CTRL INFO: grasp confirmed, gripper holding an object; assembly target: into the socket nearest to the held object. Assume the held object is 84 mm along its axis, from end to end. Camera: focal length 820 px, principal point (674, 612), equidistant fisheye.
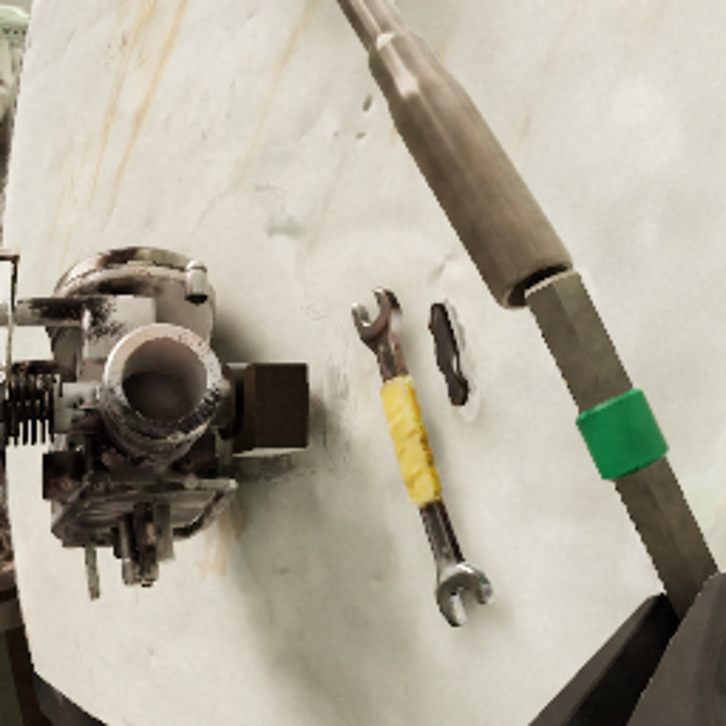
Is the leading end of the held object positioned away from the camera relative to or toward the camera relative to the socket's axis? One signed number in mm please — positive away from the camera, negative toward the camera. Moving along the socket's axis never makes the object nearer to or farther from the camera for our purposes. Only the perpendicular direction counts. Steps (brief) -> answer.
Leading end at (549, 282), socket at (538, 286)
Gap along the axis ≈ 1.2 mm
Pushed straight in, it lands at (545, 275)
Its miss has a component of 5.7 px toward the camera
Scale that way ≈ 2.79 px/mm
Offset = 5.7 / 2.79 = 2.0 mm
Final answer: -2.0

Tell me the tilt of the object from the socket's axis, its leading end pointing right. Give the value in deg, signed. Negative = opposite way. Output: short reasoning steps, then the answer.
Leading end at (549, 282)
30 mm back along its center line: (642, 476)
If it were straight, that would be at (659, 466)
The difference has a component of 19.9 px left
At about 7.45 px/mm, that's 19.9 / 7.45 = 2.7 mm
Its tail end leans asin(2.7 / 30) = 5° that way, so its leading end points right
Final answer: +5

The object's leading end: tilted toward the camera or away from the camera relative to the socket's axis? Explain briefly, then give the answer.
If it were straight, the object would be seen about 67° from end-on
It's seen about 81° from end-on
Its tail end leans 81 - 67 = 14° away from the camera, so its leading end points toward the camera
Final answer: Toward

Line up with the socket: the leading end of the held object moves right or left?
Left
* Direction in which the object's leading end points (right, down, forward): [-0.42, -0.87, -0.27]
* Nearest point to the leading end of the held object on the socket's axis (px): (542, 293)
